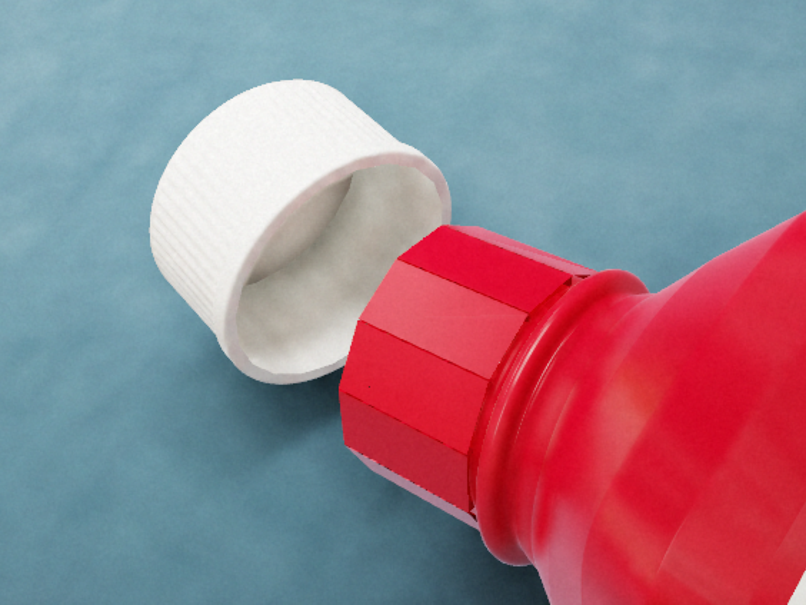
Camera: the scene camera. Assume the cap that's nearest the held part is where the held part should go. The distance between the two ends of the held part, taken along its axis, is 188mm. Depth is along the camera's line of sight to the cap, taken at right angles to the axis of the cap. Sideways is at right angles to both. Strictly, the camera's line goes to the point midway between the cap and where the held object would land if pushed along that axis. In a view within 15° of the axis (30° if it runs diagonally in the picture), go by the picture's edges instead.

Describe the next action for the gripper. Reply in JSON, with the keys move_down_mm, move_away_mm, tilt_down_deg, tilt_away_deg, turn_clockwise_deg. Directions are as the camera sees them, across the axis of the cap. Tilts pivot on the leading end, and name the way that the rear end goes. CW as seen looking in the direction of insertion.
{"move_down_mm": 0.4, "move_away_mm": 1.5, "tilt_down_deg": 17, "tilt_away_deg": 2, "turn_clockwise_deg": 0}
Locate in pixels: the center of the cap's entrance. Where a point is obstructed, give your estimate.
(343, 272)
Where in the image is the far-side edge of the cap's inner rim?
(392, 320)
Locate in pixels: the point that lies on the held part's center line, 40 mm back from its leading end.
(723, 486)
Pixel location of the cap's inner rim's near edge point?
(286, 217)
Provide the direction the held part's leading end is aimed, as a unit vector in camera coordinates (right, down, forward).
[-0.72, -0.29, 0.63]
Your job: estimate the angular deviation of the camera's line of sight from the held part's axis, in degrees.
60°
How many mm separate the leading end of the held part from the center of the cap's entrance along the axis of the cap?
18.1 mm
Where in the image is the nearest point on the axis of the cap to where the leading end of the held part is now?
(427, 354)
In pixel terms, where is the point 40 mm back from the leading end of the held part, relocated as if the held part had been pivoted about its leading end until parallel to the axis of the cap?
(664, 577)
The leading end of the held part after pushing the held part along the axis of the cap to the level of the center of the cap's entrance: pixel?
(341, 266)
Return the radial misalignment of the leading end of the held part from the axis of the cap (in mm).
1.6 mm
